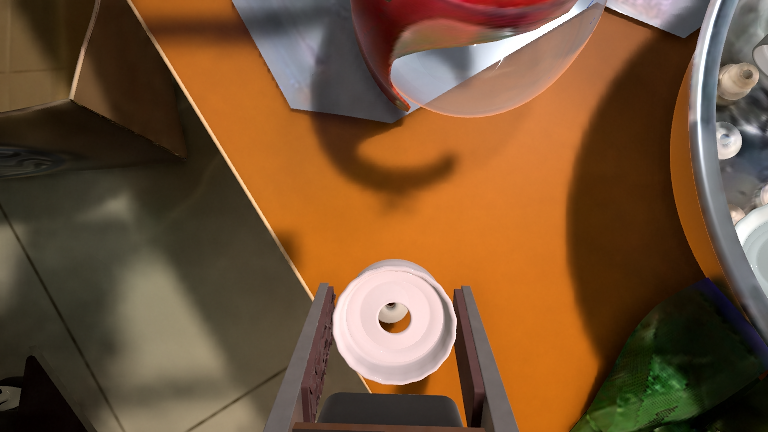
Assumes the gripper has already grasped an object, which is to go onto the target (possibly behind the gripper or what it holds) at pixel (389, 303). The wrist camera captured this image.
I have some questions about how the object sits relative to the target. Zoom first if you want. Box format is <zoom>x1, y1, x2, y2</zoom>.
<zoom>310, 230, 470, 390</zoom>
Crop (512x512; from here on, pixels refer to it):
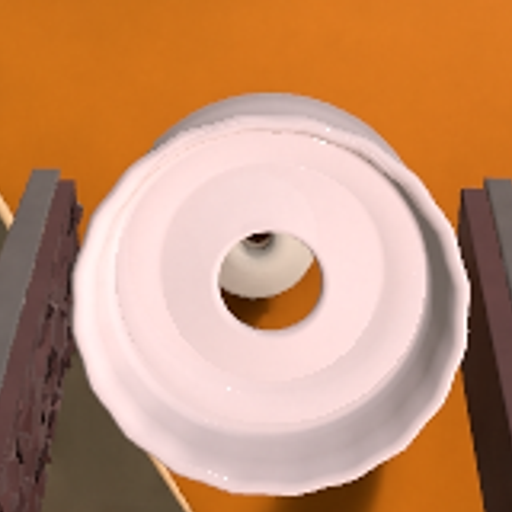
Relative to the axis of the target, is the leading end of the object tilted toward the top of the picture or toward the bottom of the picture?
up
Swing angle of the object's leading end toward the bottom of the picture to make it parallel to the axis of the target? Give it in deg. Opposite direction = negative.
13
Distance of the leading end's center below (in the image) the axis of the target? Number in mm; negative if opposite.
0
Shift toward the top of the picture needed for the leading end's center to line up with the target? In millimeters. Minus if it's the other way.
0
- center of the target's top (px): [255, 235]
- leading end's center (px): [271, 243]
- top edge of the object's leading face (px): [270, 92]
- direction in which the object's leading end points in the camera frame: [0.04, -0.14, 0.99]
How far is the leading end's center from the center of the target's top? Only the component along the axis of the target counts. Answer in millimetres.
Unclear when looking along the axis: roughly 0 to 15 mm. A look from the side would settle it.
